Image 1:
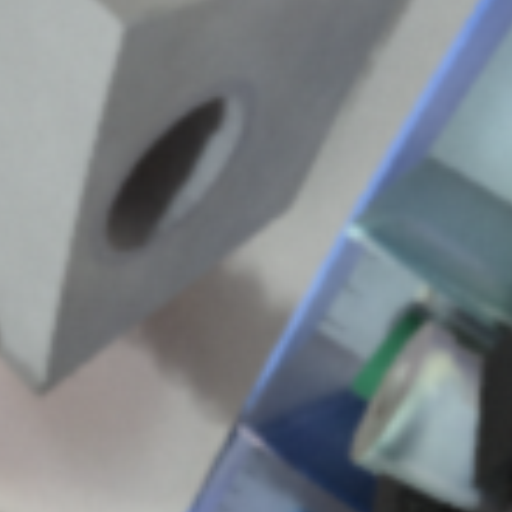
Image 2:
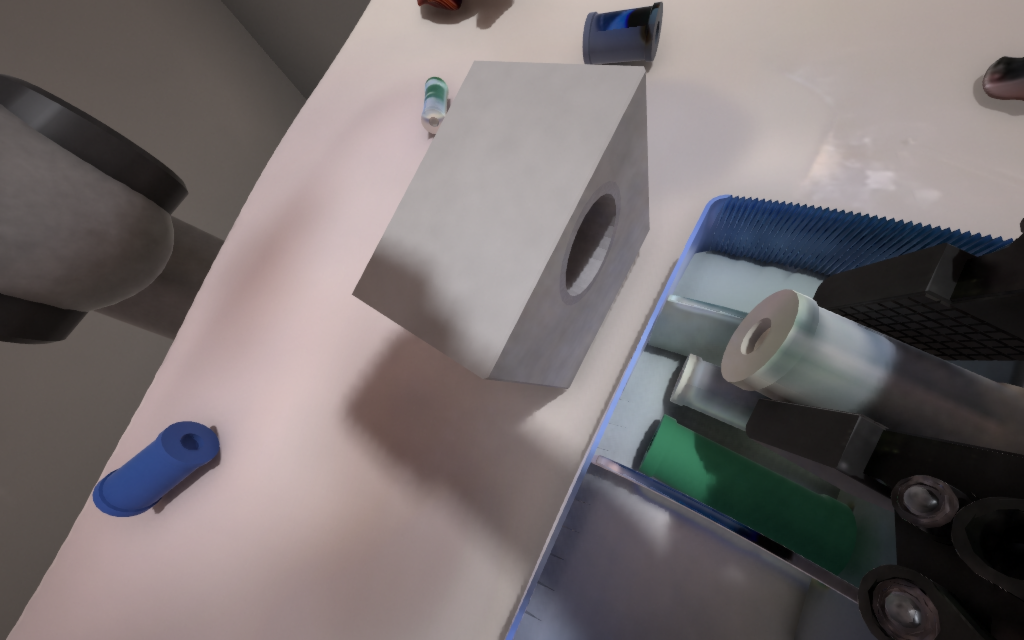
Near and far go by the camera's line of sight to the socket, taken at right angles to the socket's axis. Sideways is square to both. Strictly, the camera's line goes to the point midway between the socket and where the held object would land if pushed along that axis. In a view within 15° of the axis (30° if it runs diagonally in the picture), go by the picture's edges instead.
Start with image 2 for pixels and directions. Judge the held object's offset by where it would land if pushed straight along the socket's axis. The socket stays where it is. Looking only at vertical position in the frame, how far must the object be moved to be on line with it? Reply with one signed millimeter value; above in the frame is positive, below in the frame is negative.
+6 mm
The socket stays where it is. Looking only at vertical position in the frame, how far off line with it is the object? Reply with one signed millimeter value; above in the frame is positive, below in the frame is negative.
-6 mm
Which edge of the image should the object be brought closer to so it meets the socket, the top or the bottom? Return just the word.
top
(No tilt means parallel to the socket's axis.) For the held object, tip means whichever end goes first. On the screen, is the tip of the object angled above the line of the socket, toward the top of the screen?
Yes
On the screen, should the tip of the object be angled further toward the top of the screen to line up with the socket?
No
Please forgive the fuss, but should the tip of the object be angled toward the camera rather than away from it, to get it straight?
No
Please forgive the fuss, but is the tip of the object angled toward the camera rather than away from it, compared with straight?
Yes
